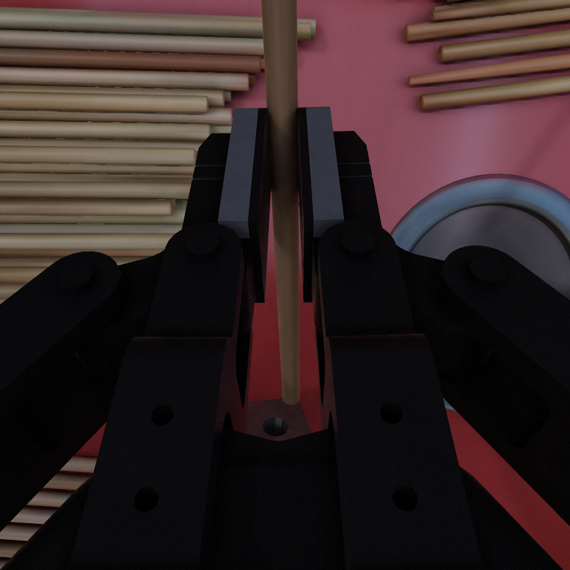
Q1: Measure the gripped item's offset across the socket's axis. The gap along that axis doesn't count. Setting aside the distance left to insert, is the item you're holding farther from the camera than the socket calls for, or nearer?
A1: Farther
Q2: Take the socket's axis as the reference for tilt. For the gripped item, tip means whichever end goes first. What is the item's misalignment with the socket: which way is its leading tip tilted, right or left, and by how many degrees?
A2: Right, 5 degrees
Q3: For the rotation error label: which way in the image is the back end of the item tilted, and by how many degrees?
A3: Left, 5°
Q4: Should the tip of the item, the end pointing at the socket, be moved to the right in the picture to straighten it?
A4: No
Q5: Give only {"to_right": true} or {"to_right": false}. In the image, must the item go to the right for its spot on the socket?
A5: {"to_right": false}
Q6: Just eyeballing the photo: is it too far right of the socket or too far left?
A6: It's too far right.
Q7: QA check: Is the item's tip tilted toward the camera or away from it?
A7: The tip is tilted 20° away from the camera.
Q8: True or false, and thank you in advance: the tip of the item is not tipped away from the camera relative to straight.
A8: False
